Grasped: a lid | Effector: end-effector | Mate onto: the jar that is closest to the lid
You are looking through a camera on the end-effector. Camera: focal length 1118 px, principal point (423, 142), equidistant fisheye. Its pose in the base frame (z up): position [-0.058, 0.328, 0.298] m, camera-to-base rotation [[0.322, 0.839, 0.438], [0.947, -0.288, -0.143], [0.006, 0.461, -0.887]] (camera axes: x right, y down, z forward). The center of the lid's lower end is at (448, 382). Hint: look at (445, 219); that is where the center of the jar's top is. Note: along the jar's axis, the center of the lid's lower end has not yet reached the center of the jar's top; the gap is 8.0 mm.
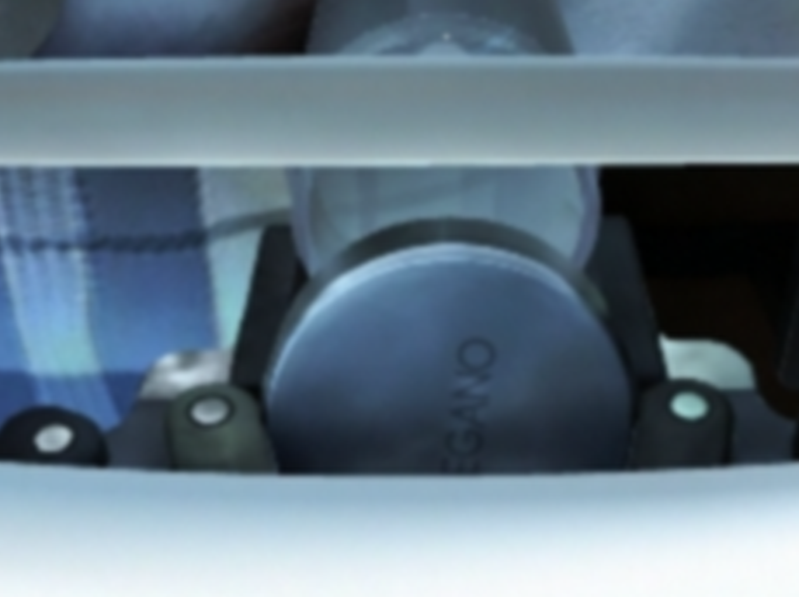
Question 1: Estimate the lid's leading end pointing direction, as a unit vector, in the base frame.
[0.25, -0.08, -0.96]

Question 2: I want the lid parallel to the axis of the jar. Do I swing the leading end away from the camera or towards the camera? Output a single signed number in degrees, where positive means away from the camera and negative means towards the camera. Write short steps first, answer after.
Leading end at (448, 382)
10 mm back along its center line: (450, 416)
If it were straight, that would be at (450, 435)
The difference has a component of 16.3 px towards the camera
At about 6.17 px/mm, that's 16.3 / 6.17 = 2.6 mm
Its tail end leans asin(2.6 / 10) = 15° that way, so its leading end points away from the camera
Answer: -15

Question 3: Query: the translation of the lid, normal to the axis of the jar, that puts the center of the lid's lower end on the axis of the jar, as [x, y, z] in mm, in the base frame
[-18.6, 5.9, 0.0]

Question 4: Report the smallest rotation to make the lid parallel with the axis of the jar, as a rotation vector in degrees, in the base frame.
[4, 15, 0]

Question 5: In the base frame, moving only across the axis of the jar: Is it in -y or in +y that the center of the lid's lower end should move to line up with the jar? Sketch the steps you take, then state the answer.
Move right ≈ 0.5 mm, along [0.28, 0.96, 0.00]
Move away from the camera ≈ -19.5 mm, along [0.96, -0.28, 0.00]
y: 0.5 × 0.96 + -19.5 × -0.28 = 5.9 mm
Answer: +y

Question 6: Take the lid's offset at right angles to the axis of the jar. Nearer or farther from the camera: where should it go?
nearer

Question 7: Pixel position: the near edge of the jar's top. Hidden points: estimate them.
(439, 75)

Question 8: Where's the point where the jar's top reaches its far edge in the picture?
(450, 343)

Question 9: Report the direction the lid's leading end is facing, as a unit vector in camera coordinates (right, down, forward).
[0.00, -0.21, 0.98]

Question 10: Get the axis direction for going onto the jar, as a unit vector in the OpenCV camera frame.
[-0.01, -0.46, 0.89]

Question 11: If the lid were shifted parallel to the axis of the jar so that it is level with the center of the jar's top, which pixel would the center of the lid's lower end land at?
(447, 344)
